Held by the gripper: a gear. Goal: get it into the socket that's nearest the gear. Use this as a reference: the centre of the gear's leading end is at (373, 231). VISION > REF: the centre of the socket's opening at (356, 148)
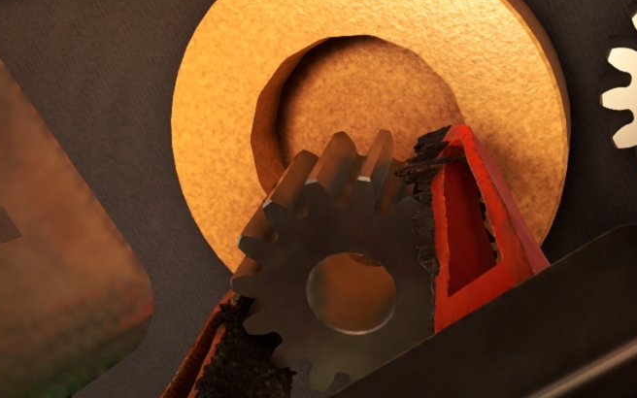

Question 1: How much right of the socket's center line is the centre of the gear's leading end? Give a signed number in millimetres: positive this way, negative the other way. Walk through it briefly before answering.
Leading end at (373, 231), socket at (356, 148)
Gap along the axis ≈ 14.7 mm
Pushed straight in, it lands at (390, 209)
Its miss has a component of 34.4 px right
Scale that way ≈ 4.63 px/mm
Offset = 34.4 / 4.63 = 7.4 mm
=> 7.4
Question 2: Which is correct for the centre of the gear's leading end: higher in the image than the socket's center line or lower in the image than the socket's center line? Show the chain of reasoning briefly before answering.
Leading end at (373, 231), socket at (356, 148)
Gap along the axis ≈ 14.7 mm
Pushed straight in, it lands at (390, 209)
Its miss has a component of 58.8 px down in the image
Scale that way ≈ 4.58 px/mm
Offset = 58.8 / 4.58 = 12.8 mm
=> Lower
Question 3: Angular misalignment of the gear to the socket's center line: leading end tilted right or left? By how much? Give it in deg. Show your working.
Leading end at (373, 231)
20 mm back along its center line: (356, 279)
If it were straight, that would be at (345, 267)
The difference has a component of 11.3 px right
At about 5.59 px/mm, that's 11.3 / 5.59 = 2.0 mm
Its rear end leans asin(2.0 / 20) = 6° that way, so its leading end points left
=> Left, 6°
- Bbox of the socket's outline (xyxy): [251, 35, 468, 255]
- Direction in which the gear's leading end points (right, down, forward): [0.17, -0.35, 0.92]
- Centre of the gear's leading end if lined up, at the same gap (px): (336, 164)
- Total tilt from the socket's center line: 8°
